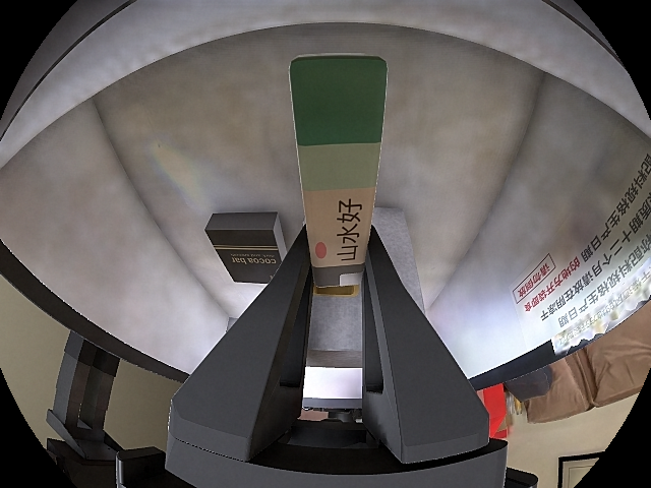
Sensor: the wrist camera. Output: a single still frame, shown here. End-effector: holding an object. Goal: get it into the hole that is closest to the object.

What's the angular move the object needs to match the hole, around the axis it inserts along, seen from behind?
7 degrees clockwise

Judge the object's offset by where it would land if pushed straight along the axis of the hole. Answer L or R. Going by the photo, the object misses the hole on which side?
R

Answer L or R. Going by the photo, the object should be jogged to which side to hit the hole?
L

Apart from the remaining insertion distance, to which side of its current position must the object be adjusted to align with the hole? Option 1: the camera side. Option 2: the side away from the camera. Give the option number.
2

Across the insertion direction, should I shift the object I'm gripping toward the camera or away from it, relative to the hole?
I should shift it away from the camera.

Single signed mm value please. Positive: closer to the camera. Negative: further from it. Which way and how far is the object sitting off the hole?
6.7

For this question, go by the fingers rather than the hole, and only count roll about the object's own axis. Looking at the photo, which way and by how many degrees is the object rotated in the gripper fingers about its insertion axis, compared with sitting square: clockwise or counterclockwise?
counterclockwise, 8°

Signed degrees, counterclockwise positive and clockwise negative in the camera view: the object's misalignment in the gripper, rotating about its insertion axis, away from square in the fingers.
8°

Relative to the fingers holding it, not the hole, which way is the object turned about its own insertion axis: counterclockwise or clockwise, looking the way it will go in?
Counterclockwise
